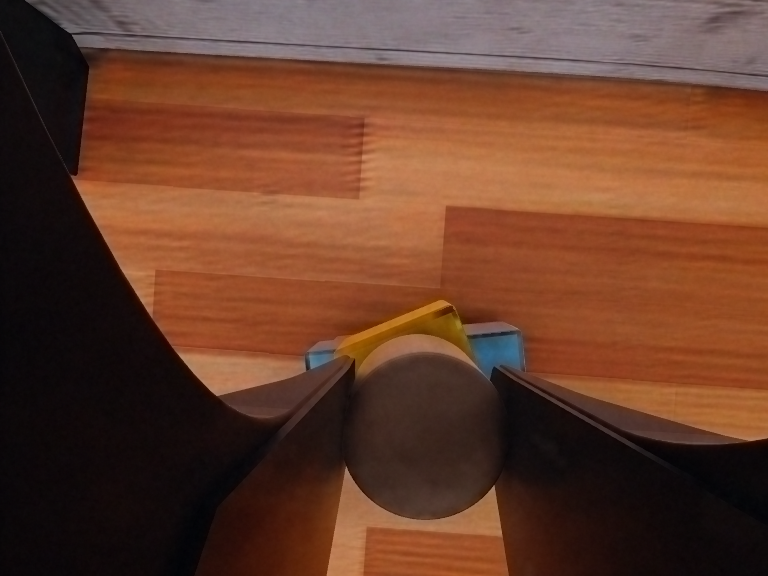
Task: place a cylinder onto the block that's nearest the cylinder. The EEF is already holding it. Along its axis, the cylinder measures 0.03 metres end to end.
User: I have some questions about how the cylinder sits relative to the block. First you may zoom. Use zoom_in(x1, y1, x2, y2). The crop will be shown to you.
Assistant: zoom_in(310, 220, 650, 560)
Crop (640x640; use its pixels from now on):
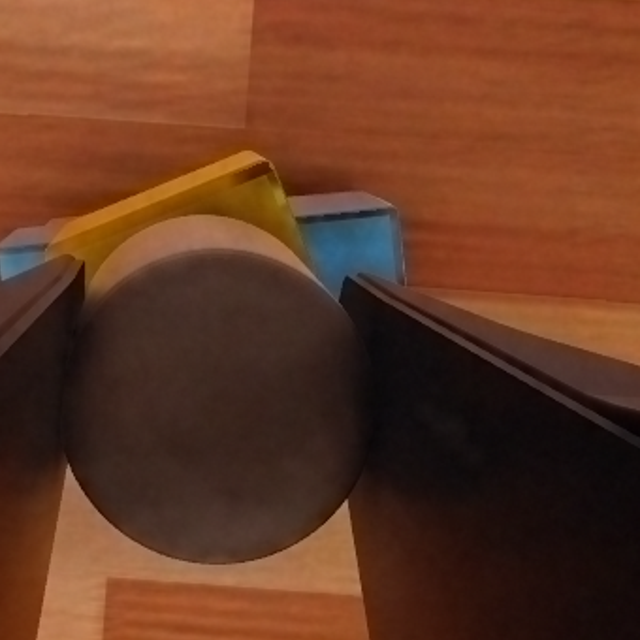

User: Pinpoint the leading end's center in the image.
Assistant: (202, 339)

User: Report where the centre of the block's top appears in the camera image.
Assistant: (201, 316)

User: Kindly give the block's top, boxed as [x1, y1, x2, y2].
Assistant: [39, 156, 363, 475]

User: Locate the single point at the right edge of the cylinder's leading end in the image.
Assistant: (328, 339)

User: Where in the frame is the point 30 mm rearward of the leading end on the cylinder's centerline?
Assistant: (215, 407)

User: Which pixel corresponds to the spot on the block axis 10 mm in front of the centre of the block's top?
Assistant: (204, 333)

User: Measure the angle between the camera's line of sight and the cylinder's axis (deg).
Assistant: 12 degrees

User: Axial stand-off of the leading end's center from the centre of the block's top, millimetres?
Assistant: Can't tell exactly from nearly end-on: about 0 to 12 mm. A side view would settle it.

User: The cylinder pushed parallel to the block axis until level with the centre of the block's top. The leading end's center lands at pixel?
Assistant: (200, 331)

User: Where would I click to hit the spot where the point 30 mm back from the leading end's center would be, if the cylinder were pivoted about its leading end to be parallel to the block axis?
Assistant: (213, 406)

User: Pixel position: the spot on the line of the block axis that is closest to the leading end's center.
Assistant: (202, 324)

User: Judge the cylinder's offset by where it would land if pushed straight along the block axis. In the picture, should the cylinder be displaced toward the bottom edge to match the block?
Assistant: No

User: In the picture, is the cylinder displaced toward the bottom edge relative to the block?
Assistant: Yes

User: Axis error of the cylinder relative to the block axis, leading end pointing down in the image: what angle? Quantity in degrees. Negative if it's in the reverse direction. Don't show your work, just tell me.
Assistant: 0
